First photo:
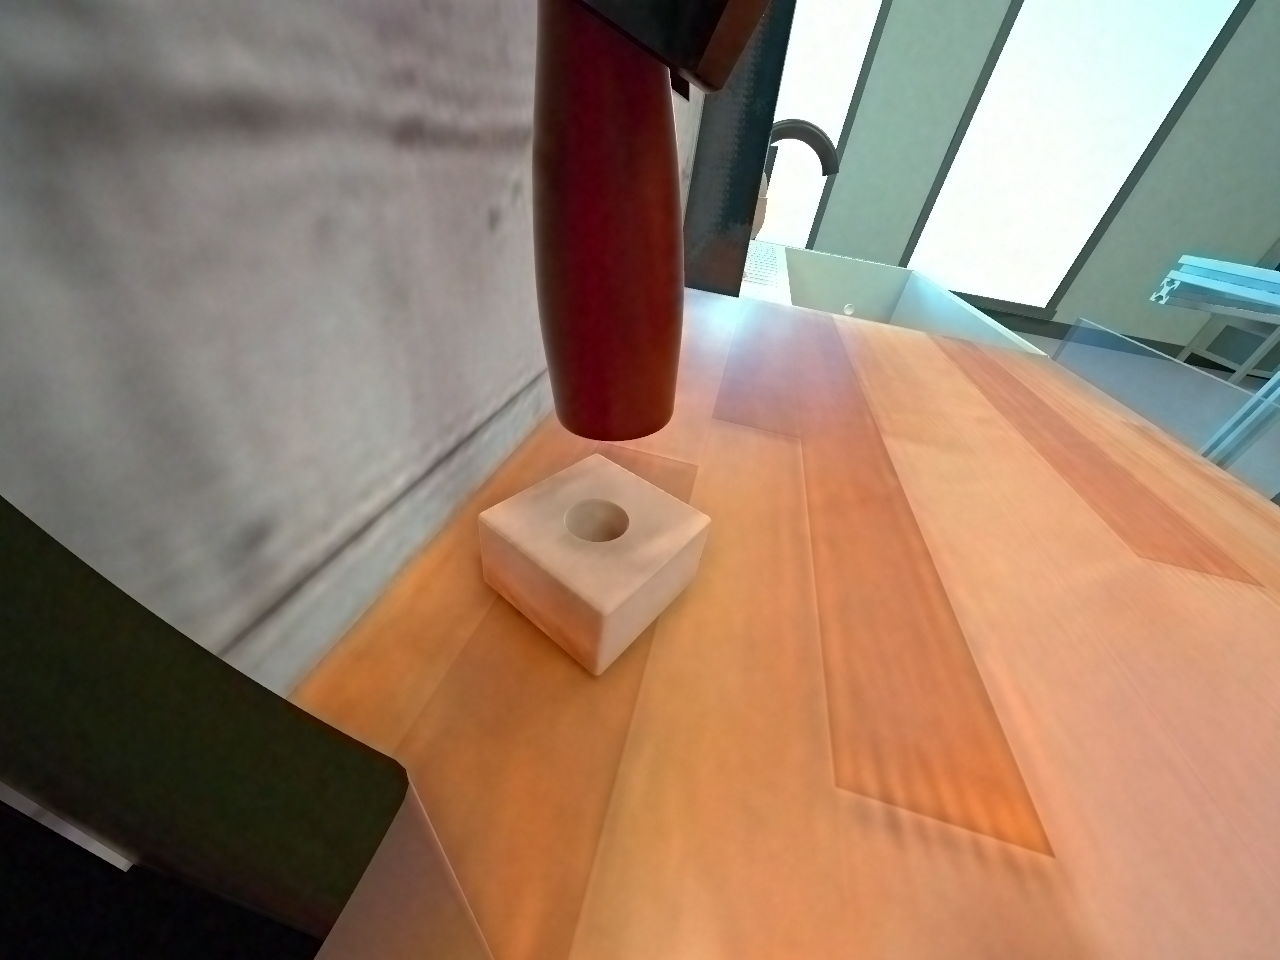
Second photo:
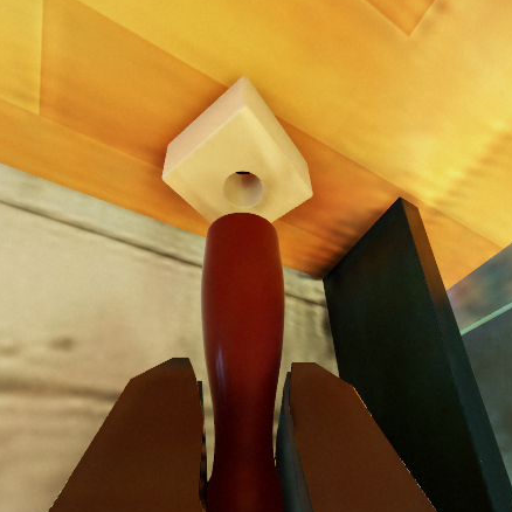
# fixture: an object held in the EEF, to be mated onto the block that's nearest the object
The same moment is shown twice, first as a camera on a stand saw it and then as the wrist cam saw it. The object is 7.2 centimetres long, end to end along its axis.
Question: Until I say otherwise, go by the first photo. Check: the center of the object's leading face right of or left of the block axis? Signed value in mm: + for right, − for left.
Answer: 0.6

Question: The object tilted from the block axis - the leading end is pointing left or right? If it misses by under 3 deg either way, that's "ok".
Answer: right

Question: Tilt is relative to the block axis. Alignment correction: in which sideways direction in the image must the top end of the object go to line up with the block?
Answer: Right

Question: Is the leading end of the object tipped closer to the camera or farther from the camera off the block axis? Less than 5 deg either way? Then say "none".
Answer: none

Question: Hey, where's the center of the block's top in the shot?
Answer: (600, 515)

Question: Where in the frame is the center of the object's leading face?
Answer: (615, 412)

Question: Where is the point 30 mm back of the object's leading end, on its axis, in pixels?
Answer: (606, 166)

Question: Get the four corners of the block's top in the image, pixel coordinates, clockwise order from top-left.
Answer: (474, 513), (596, 450), (714, 517), (605, 615)

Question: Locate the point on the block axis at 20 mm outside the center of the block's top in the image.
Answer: (611, 414)

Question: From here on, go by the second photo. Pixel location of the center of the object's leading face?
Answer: (242, 238)

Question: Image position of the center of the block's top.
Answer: (240, 188)

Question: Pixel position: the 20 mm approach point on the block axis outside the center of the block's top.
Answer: (240, 238)

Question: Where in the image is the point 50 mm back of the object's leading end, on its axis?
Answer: (243, 454)

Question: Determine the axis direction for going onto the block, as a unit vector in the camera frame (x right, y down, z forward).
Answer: [-0.06, -0.83, 0.55]

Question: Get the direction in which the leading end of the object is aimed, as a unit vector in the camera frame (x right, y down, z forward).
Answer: [-0.04, -0.90, 0.43]

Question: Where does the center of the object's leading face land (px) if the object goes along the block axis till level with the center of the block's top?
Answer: (241, 186)

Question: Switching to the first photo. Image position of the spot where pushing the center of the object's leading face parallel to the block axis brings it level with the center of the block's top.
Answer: (603, 517)

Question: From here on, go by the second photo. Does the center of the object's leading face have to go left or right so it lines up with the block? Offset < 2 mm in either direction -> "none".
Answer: none
